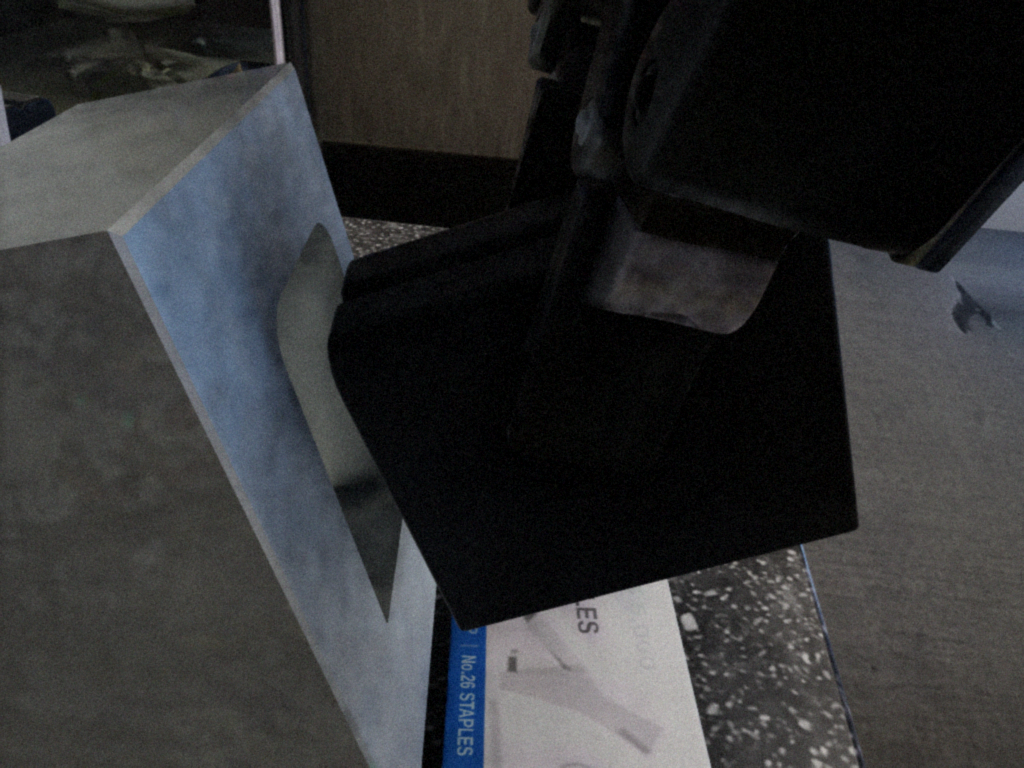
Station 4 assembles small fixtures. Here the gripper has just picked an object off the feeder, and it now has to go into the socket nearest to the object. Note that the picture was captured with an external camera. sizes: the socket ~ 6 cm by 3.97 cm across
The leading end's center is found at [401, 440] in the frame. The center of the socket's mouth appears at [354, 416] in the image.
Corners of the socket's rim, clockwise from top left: [322, 210], [408, 475], [387, 625], [266, 320]
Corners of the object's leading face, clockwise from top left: [346, 250], [457, 492], [457, 634], [312, 357]
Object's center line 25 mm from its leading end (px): [536, 401]
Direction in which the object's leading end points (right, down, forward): [-0.95, 0.28, 0.11]
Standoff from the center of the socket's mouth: 6.2 mm
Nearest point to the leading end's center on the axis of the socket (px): [390, 411]
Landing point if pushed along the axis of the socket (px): [367, 446]
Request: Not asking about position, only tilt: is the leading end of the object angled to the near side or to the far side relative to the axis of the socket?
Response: Far side
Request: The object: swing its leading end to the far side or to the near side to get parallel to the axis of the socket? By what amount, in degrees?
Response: 1.9 deg to the near side
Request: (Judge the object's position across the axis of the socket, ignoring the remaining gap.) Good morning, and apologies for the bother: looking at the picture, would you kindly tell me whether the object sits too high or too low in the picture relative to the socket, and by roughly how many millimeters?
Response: Too low, by 5.4 mm
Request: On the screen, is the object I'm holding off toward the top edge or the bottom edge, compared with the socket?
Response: bottom
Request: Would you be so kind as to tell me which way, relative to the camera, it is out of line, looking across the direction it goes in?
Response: Away from the camera
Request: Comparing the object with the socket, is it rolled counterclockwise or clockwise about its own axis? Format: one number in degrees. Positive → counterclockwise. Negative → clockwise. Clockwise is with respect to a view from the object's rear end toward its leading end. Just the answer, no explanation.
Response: -0.9
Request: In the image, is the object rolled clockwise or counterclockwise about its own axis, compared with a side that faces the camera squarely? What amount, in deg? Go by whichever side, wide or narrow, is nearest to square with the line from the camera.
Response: 32.8 deg counterclockwise
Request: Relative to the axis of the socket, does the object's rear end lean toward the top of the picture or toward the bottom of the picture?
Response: Up
